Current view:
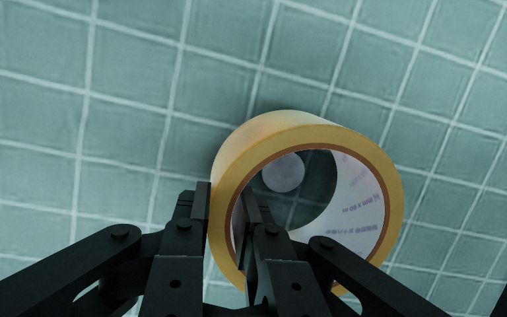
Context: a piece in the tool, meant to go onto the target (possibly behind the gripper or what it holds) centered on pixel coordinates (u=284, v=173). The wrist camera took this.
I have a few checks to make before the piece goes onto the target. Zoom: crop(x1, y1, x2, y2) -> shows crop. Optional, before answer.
crop(130, 50, 370, 290)
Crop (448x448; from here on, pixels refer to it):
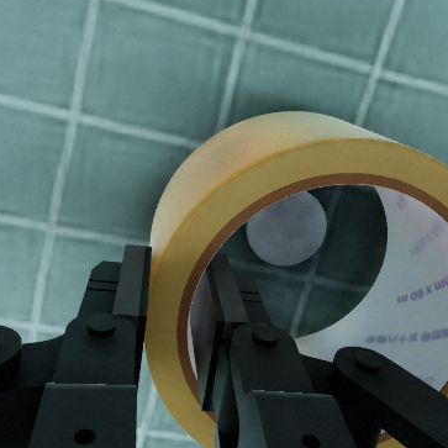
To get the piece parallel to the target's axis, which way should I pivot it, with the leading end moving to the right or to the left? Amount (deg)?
0.3 degrees left
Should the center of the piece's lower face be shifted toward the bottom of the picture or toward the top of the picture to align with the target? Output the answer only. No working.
Up
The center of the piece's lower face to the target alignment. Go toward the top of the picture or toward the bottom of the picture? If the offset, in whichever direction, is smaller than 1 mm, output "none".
Up
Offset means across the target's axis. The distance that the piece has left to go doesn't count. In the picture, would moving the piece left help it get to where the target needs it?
No
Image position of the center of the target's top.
[288, 229]
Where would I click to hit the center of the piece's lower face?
[286, 246]
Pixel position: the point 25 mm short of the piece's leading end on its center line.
[305, 277]
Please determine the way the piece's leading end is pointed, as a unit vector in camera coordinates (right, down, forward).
[-0.12, -0.29, 0.95]
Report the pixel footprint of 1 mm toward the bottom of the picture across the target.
2.7
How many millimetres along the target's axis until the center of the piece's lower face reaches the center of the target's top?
0.4 mm
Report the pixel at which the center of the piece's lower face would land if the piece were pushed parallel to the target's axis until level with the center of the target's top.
[286, 246]
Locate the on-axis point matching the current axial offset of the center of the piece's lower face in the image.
[289, 230]
